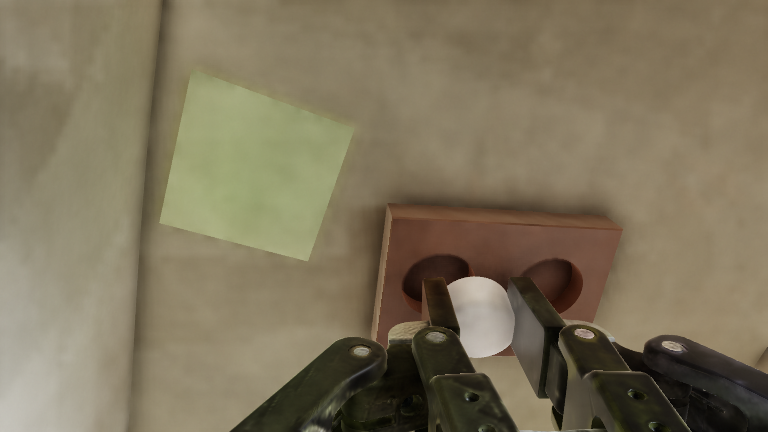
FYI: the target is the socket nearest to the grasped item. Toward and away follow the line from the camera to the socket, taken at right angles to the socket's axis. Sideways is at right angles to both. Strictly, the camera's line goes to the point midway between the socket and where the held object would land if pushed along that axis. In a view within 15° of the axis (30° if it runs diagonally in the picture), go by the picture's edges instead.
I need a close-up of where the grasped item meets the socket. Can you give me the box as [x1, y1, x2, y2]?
[380, 170, 590, 380]
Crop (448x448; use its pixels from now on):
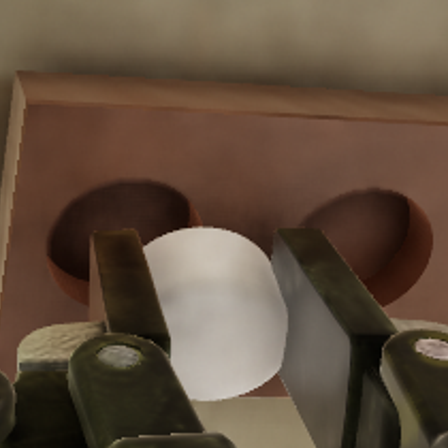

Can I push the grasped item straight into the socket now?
No. Swing the grasped item's tail end 8° right, pivoting on its leading end. Shift the grasped item 0.0076 m left and 0.0082 m closer to the camera. Then slide it straight in.
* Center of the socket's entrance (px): [125, 246]
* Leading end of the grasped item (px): [197, 288]
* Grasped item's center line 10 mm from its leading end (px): [207, 328]
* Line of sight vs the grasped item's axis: 38°
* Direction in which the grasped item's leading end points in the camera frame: [0.01, -0.45, 0.89]
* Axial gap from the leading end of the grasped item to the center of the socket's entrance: 0.0073 m
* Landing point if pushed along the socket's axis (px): [185, 264]
